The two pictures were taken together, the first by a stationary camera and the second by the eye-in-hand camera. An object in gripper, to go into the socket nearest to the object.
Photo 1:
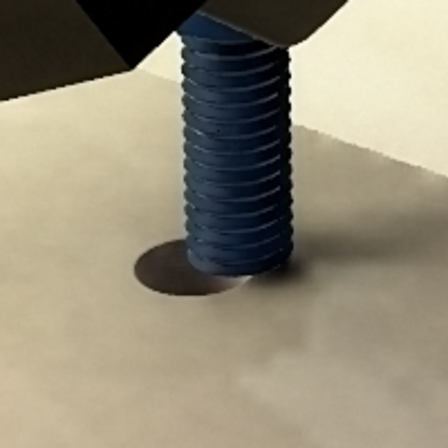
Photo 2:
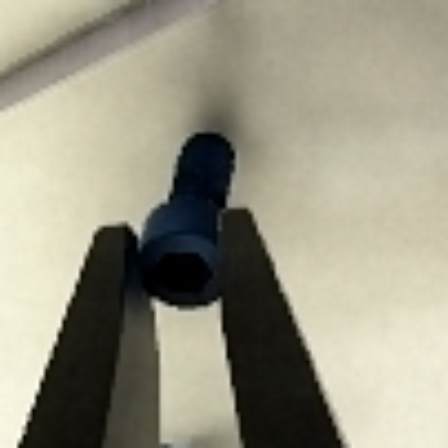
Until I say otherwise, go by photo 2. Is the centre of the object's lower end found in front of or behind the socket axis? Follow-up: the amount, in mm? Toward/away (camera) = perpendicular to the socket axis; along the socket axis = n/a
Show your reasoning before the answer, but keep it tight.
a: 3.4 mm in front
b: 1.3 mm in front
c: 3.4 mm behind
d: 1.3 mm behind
Photo 2: leading end at [208, 154], socket at [204, 169]
Photo 1: leading end at [239, 252], socket at [195, 265]
Let g be the gap along the axis, d the offset away from photo 2's camera, and s the offset to the right in photo 2
s ≈ 0.0 mm
In photo 2 it looks -2.4 mm out along the axis: 0.57 g + 0.82 d = -2.4
In photo 1 it looks 0.8 mm out along the axis: 0.88 g - 0.05 d - 0.47 s = 0.8
Solving: g = 0.7 mm, d = -3.4 mm
=> a
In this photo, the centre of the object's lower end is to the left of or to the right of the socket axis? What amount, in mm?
0.0 mm
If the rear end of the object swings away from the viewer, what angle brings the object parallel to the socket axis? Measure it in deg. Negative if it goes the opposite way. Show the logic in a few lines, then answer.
If it were straight, the object would be seen about 34° from end-on
It's seen about 32° from end-on
Its rear end leans 34 - 32 = 2° toward the viewer, so its leading end points away from the viewer
=> 2
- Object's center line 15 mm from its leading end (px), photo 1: [236, 72]
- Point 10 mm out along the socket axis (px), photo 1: [188, 147]
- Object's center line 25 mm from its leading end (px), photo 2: [186, 256]
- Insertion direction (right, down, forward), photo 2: [0.10, -0.57, 0.82]
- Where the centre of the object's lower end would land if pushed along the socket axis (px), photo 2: [208, 151]
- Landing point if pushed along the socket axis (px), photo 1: [240, 260]
